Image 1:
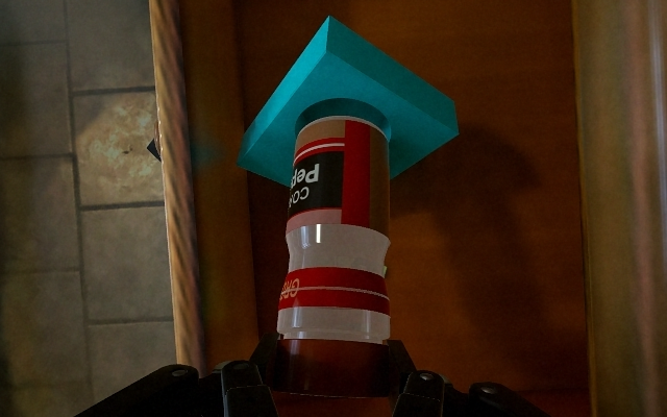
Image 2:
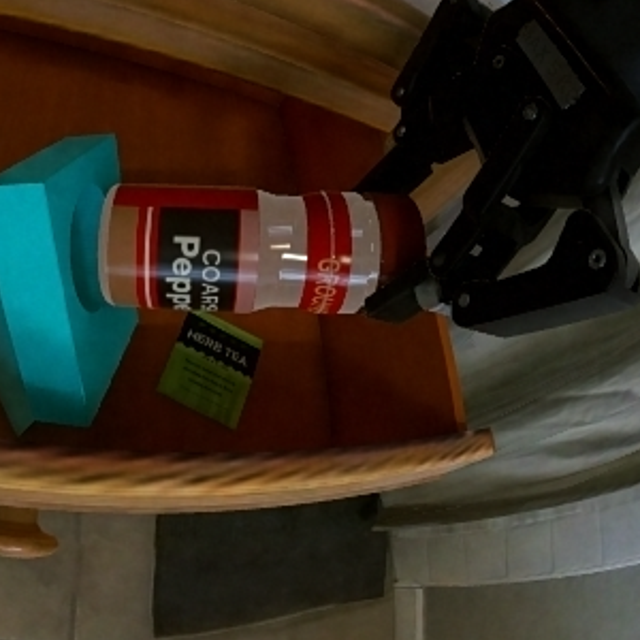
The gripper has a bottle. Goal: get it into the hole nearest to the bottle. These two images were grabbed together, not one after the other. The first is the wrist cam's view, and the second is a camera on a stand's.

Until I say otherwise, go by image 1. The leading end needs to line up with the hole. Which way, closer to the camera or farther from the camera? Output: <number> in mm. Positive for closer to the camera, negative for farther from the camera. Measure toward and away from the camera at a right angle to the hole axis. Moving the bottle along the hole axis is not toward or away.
-3.2
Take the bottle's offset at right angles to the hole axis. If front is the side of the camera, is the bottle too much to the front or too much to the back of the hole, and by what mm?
Too much to the front, 3.2 mm.
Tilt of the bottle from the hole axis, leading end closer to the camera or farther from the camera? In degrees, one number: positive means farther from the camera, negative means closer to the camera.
-7
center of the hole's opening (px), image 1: (342, 135)
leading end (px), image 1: (342, 141)
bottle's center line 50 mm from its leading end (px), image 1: (338, 221)
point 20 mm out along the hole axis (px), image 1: (341, 161)
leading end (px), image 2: (110, 244)
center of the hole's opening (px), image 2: (94, 248)
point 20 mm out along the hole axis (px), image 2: (137, 248)
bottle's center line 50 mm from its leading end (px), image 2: (225, 249)
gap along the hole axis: 8.2 mm
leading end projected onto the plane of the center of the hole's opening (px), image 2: (92, 244)
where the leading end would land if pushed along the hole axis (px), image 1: (342, 131)
